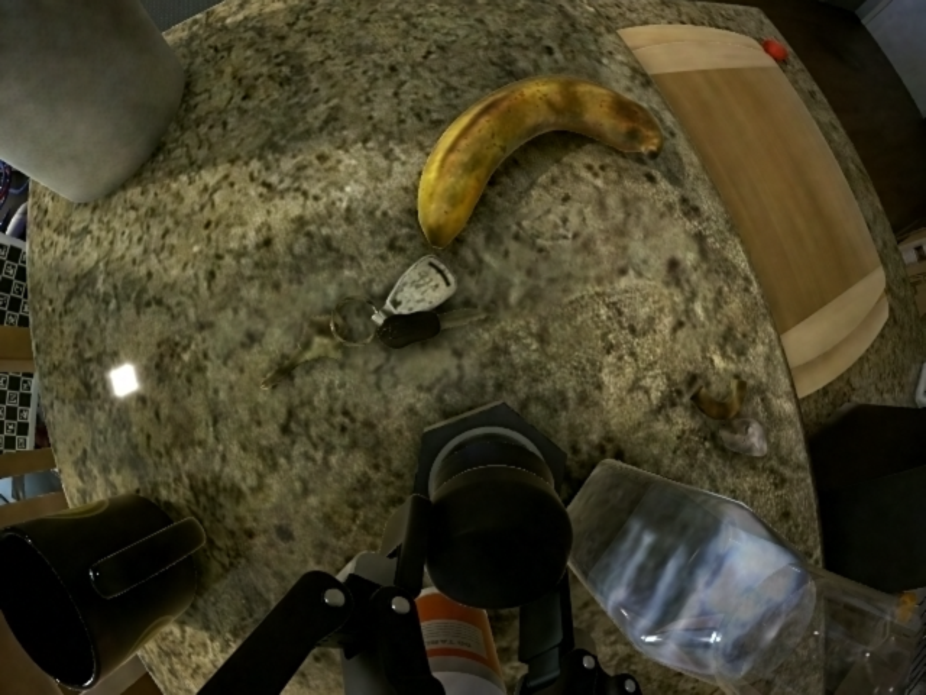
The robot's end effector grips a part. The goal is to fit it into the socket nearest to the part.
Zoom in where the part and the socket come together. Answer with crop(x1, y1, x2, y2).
crop(340, 360, 640, 660)
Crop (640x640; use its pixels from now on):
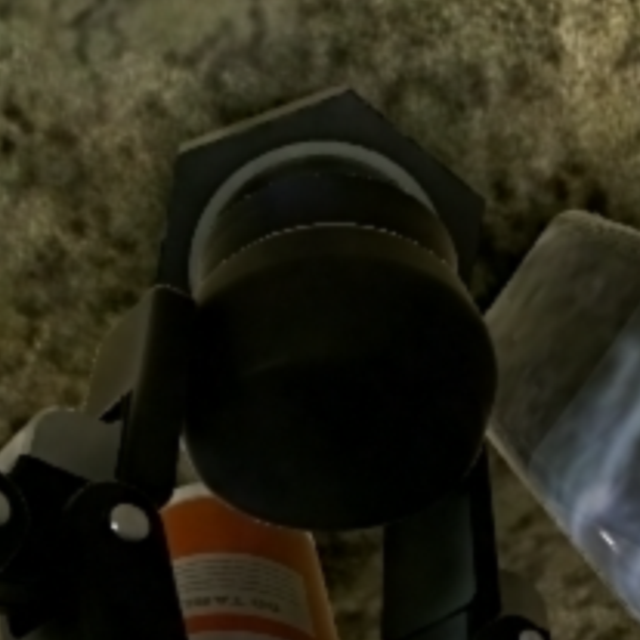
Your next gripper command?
Swing the part's rear end 5 degrees right and 26 degrees up in the image, pivoting on its leading end. Move the part 2 mm right and 4 mm down in the image. Then push it straight in.
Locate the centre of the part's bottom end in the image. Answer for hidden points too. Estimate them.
x=327, y=280
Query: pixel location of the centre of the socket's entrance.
x=320, y=269
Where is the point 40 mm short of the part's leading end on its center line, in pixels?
x=334, y=445
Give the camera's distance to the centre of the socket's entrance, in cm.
19.6 cm
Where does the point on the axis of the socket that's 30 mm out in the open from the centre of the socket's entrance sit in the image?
x=340, y=305
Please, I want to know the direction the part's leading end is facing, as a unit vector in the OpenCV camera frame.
[0.03, -0.34, 0.94]
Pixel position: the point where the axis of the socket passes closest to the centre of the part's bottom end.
x=336, y=298
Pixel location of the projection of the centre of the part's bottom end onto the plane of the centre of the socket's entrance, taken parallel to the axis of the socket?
x=311, y=253
